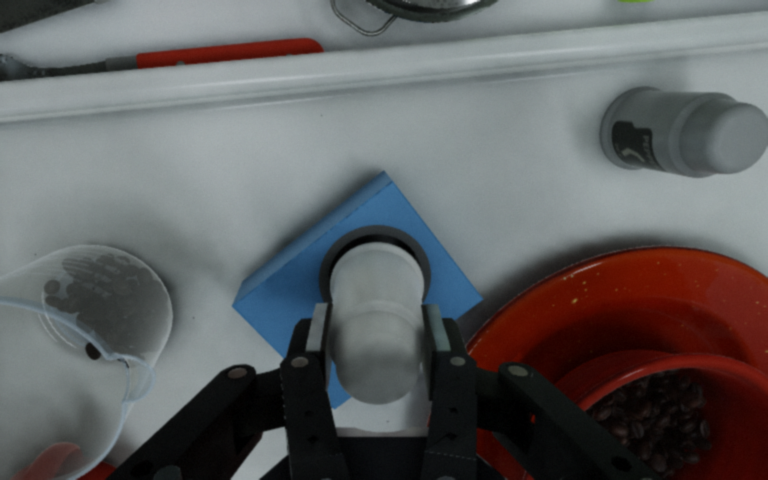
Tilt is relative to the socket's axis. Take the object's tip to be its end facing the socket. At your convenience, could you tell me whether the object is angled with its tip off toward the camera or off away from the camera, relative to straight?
Toward
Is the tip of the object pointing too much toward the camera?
Yes
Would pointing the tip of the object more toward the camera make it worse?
Yes
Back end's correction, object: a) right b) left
a
